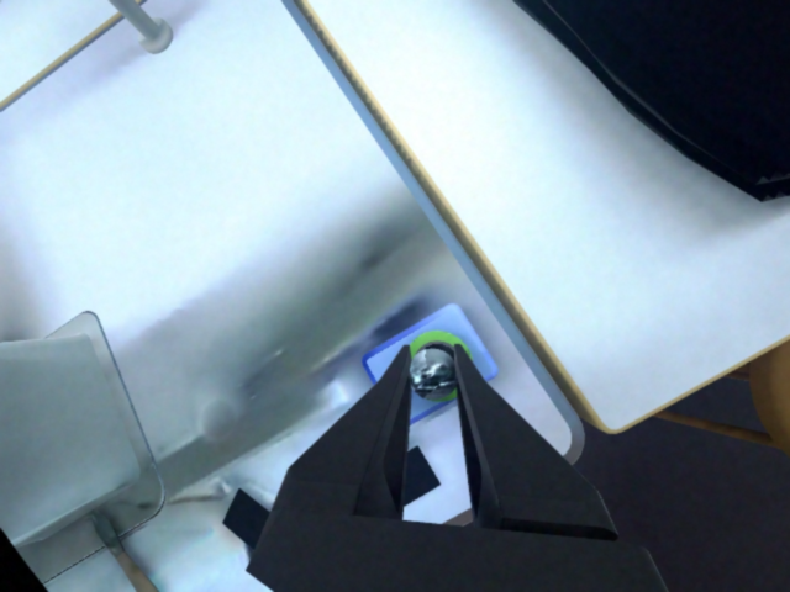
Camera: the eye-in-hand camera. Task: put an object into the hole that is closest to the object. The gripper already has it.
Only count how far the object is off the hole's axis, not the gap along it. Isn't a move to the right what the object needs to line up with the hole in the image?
Yes
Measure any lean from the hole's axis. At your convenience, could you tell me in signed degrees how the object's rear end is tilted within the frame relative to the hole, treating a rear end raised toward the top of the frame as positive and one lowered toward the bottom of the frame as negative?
-20.1°
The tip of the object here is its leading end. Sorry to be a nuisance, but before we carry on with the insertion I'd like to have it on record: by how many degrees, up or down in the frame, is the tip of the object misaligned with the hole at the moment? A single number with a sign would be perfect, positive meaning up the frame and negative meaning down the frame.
+20.1°
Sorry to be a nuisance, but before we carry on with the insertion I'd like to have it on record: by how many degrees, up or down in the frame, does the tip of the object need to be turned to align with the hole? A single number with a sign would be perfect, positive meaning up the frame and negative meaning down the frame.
-20.1°
